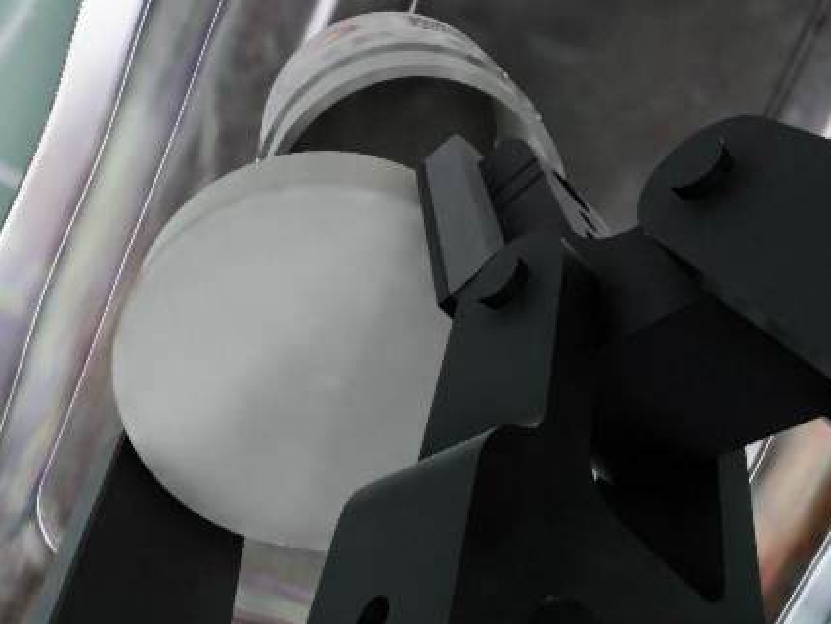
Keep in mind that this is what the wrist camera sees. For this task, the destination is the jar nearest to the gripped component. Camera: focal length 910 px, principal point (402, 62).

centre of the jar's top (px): (416, 216)
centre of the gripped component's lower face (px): (326, 330)
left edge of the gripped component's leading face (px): (137, 360)
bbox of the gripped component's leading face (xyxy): [133, 150, 517, 490]
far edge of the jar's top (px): (439, 357)
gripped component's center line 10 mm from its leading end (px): (323, 372)
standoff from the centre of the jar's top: 8.9 mm
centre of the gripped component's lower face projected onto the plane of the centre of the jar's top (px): (325, 300)
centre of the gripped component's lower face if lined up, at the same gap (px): (424, 240)
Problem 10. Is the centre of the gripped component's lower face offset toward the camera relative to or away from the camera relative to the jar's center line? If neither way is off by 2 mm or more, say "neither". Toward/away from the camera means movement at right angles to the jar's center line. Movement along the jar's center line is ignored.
away
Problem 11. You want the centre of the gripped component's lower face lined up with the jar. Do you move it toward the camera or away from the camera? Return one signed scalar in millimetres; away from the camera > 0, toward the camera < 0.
-10.3
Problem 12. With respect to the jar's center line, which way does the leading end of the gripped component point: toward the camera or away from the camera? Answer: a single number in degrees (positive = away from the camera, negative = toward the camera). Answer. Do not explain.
-3
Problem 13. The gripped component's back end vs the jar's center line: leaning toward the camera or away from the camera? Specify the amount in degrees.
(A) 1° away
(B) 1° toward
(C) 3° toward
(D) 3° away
D
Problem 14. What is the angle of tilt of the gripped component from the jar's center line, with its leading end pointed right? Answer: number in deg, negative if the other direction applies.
5
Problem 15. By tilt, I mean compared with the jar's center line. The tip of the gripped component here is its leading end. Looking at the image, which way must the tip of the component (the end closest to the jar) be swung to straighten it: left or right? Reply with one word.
left
